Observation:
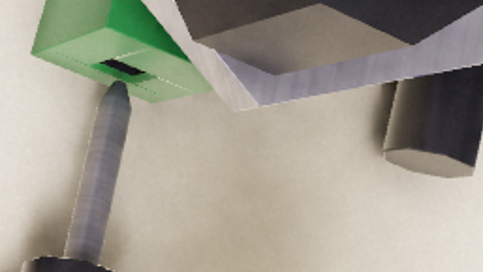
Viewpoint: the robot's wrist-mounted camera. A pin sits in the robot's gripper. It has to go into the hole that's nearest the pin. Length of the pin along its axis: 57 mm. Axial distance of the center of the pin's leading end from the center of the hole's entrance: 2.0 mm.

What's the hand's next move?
Swing the pin's rear end 3° left and 10° away from the camera, pivoting on its leading end. Then guide it straight in.
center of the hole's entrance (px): [123, 69]
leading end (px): [120, 82]
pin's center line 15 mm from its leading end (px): [99, 177]
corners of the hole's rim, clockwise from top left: [95, 65], [114, 58], [151, 74], [131, 80]
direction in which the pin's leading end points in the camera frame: [0.23, -0.90, 0.37]
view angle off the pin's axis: 65°
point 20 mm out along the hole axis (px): [85, 200]
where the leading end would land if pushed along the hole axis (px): [123, 69]
